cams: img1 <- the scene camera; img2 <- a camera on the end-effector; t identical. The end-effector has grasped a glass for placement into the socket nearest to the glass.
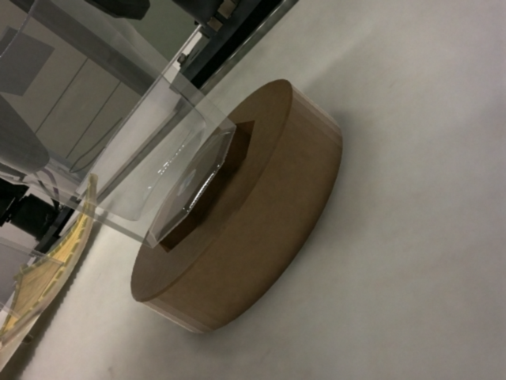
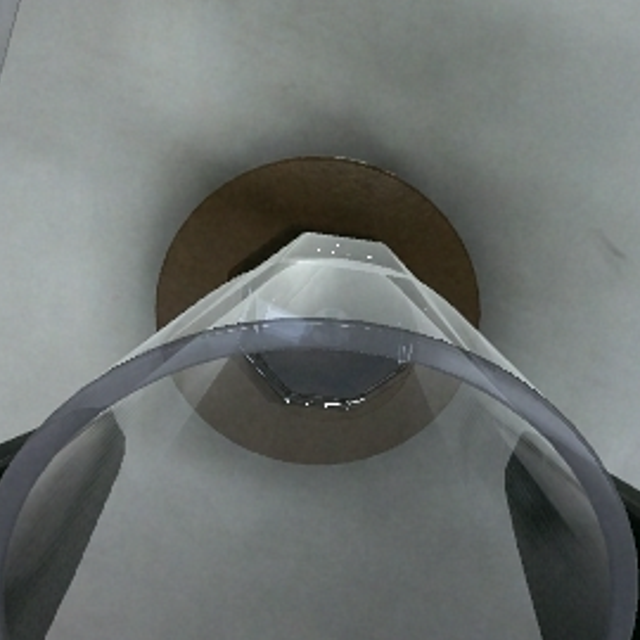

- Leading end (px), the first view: [189, 184]
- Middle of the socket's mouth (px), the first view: [204, 183]
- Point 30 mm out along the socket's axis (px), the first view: [125, 129]
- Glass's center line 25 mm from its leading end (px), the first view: [125, 139]
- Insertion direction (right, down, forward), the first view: [0.77, 0.55, 0.33]
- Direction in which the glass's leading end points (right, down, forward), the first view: [0.77, 0.56, 0.30]
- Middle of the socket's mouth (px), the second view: [318, 321]
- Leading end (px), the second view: [331, 325]
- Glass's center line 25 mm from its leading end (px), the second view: [328, 375]
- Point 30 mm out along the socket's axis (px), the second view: [310, 377]
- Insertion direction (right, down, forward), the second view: [-0.02, -0.19, 0.98]
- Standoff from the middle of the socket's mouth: 3.3 mm
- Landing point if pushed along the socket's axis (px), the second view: [331, 320]
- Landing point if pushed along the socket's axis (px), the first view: [197, 190]
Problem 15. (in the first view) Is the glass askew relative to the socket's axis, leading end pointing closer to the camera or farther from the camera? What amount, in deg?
2 deg closer
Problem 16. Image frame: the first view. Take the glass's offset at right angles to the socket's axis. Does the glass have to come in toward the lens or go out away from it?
in
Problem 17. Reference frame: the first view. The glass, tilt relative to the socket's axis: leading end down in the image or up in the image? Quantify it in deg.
1 deg down
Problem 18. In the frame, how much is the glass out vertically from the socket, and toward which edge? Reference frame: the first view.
3.1 mm, toward the bottom edge
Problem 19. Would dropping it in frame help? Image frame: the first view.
No
